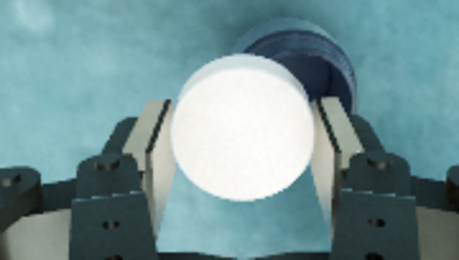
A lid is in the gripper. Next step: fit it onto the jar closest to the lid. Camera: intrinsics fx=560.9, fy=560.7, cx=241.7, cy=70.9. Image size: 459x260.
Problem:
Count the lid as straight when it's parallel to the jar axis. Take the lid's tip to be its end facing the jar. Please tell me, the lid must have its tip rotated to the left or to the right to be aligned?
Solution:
To the left.
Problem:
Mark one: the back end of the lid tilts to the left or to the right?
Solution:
left
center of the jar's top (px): [298, 106]
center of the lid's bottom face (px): [243, 119]
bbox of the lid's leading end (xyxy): [174, 54, 311, 180]
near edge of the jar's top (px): [281, 50]
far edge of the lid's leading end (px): [263, 177]
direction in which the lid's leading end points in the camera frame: [0.00, -0.31, 0.95]
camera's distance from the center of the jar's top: 16.8 cm
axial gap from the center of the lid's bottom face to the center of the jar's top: 2 mm
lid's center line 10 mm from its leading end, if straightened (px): [245, 133]
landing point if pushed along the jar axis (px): [242, 116]
